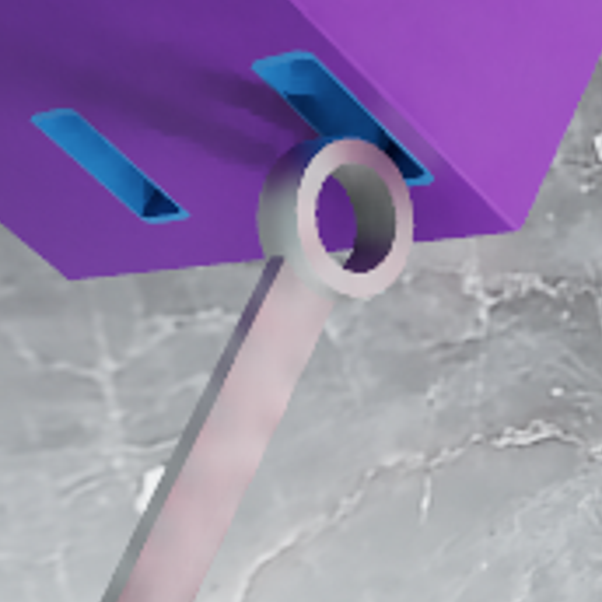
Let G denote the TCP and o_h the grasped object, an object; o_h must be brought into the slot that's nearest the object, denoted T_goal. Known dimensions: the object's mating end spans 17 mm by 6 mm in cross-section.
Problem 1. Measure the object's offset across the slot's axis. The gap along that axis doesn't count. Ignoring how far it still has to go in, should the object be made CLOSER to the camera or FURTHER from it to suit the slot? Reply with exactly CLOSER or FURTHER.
CLOSER

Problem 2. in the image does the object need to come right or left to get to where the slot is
left

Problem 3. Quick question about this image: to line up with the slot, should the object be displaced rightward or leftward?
It should be displaced leftward.

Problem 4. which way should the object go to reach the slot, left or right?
left
